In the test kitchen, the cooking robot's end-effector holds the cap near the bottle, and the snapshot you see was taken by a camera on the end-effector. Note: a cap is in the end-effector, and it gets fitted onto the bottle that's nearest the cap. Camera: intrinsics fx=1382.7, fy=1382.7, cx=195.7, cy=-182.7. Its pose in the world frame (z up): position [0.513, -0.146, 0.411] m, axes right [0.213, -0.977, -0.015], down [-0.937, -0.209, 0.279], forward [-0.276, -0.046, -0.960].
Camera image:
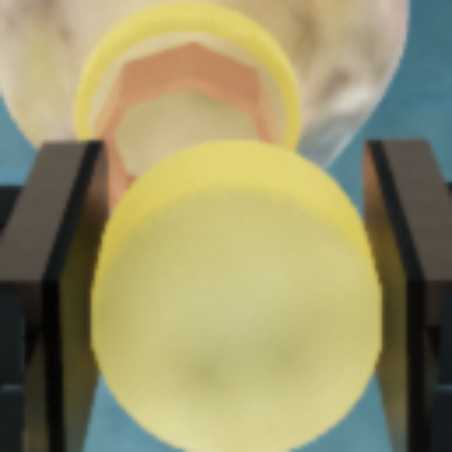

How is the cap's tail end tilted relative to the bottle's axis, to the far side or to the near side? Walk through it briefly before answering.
If it were straight, the cap would be seen about 34° from end-on
It's seen about 26° from end-on
Its tail end leans 34 - 26 = 8° to the near side, so its leading end points to the far side
=> Near side
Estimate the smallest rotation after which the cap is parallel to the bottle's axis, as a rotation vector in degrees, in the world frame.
[2, -8, 0]
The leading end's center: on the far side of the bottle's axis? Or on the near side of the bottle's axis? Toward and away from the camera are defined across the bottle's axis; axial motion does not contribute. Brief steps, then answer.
Leading end at (234, 265), bottle at (185, 164)
Gap along the axis ≈ 22.2 mm
Pushed straight on, it lands at (232, 159)
Its miss has a component of 6.2 px to the near side
Scale that way ≈ 7.18 px/mm
Offset = 6.2 / 7.18 = 0.9 mm
=> Near side
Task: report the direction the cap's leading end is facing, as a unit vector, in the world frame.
[-0.14, -0.03, -0.99]
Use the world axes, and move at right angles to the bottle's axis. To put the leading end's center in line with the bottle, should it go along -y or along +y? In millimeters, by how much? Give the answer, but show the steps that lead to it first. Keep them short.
Move right ≈ -5.8 mm, along [0.21, -0.98, 0.00]
Move to the far side ≈ 0.9 mm, along [-0.98, -0.21, 0.00]
y: -5.8 × -0.98 + 0.9 × -0.21 = 5.5 mm
=> 5.5 mm +y
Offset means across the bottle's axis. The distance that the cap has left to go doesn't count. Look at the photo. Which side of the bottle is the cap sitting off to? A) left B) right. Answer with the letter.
B
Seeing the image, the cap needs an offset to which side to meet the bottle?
The left
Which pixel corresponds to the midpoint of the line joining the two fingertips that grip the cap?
(236, 248)
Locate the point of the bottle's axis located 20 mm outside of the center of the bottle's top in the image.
(181, 259)
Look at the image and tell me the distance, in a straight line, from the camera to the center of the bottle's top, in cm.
17.7 cm
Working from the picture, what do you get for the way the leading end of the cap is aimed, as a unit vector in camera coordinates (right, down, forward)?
[0.01, -0.13, 0.99]
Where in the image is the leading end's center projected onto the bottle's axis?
(181, 271)
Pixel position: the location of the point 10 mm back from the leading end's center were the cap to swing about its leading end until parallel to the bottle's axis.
(235, 323)
